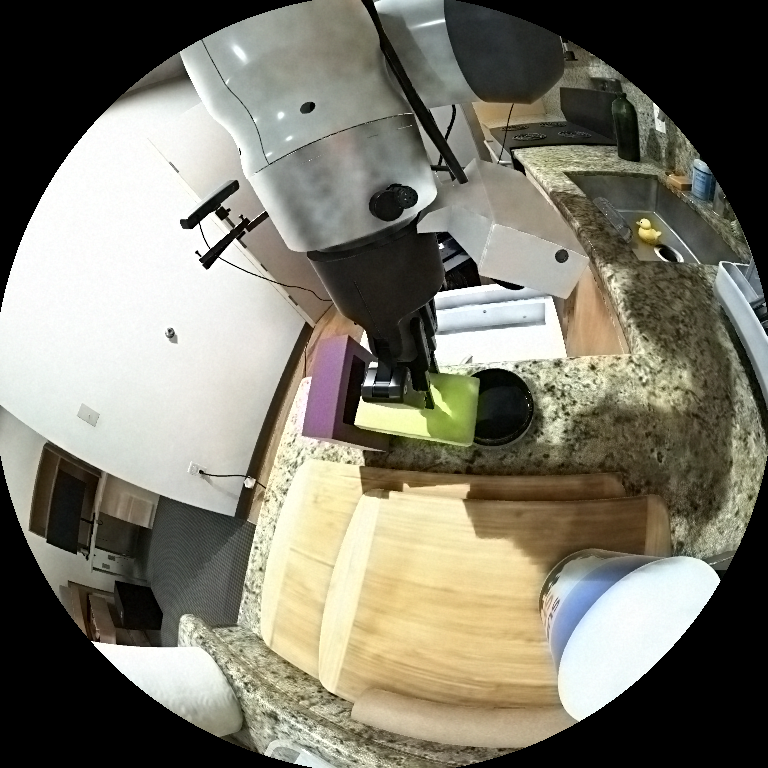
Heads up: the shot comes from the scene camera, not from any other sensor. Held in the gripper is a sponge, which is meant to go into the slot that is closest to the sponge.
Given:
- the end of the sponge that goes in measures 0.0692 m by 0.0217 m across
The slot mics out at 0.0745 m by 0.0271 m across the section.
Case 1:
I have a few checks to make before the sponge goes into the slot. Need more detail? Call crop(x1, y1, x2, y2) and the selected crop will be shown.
crop(340, 290, 530, 480)
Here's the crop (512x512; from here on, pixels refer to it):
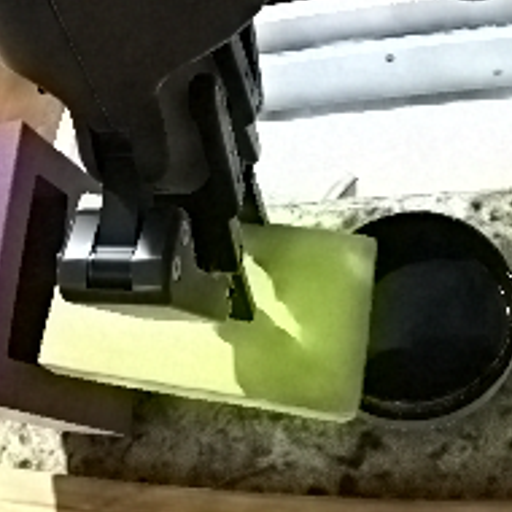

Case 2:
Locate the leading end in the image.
(63, 283)

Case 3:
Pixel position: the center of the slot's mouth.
(40, 271)

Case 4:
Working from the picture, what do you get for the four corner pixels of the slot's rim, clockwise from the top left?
(34, 170), (69, 196), (46, 370), (6, 357)

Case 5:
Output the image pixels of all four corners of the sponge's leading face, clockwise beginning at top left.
(78, 192), (88, 213), (48, 372), (35, 360)

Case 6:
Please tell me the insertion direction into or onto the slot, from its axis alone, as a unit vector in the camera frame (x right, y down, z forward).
[-0.88, 0.05, 0.47]

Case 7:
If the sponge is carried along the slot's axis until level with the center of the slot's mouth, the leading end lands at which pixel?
(38, 284)

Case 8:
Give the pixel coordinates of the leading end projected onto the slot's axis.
(64, 269)

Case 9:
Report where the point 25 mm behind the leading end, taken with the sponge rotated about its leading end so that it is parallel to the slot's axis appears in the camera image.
(120, 281)

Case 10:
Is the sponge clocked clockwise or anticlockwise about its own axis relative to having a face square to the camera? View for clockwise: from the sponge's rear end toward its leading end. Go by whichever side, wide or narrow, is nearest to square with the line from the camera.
clockwise

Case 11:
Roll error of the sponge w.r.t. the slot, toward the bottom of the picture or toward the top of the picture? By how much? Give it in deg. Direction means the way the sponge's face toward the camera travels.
4° up

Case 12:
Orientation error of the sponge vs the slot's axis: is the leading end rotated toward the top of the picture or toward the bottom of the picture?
up

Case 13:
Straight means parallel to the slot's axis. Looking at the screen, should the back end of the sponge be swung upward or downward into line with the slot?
upward

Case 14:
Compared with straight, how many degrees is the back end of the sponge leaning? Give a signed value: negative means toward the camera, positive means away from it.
+17°

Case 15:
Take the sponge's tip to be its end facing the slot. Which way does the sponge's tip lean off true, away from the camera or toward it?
Toward
